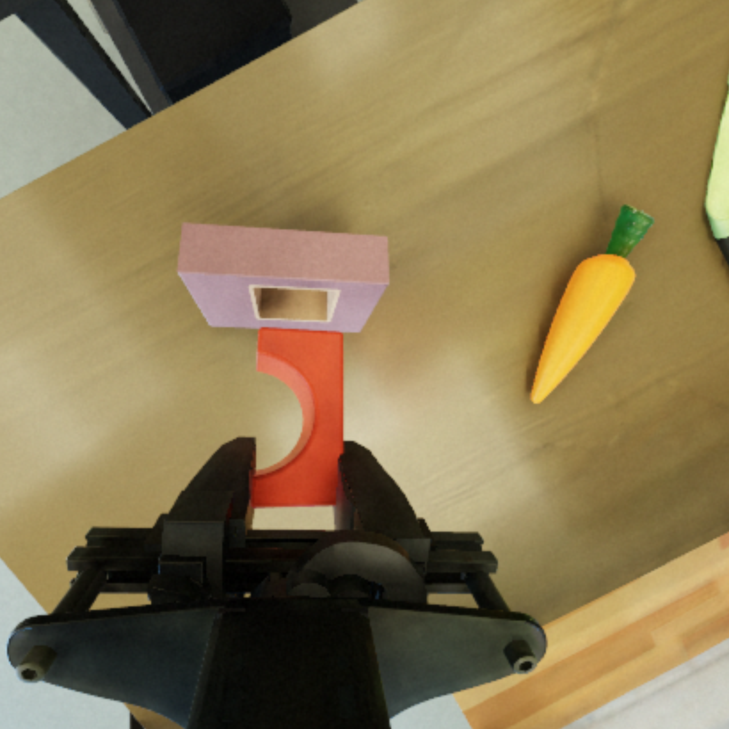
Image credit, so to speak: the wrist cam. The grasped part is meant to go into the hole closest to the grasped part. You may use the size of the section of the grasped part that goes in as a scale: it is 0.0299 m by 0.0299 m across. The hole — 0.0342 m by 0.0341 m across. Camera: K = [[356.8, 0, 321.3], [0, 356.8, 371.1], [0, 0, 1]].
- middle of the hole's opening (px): (294, 305)
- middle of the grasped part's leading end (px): (297, 340)
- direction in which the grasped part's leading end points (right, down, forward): [0.00, -0.98, 0.21]
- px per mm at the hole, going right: 2.2
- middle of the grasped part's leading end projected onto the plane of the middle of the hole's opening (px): (298, 284)
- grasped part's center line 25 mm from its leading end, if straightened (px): (295, 405)

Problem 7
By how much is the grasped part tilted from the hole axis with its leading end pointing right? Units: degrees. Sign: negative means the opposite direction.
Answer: -1

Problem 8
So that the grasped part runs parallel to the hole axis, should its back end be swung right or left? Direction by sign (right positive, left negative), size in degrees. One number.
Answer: -1

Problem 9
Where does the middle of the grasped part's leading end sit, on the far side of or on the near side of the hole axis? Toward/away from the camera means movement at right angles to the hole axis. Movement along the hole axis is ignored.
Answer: near side

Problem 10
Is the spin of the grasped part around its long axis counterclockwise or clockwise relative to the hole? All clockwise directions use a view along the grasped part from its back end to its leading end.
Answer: clockwise

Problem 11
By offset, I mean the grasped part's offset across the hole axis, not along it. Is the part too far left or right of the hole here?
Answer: right

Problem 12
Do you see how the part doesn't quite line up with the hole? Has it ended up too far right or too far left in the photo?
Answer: It's ended up too far right.

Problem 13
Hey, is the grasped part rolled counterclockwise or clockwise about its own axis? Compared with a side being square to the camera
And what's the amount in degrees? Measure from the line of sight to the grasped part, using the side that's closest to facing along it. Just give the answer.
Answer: clockwise, 7 degrees

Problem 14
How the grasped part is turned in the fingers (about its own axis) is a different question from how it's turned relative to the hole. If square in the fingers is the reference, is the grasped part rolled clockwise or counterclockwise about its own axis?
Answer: clockwise
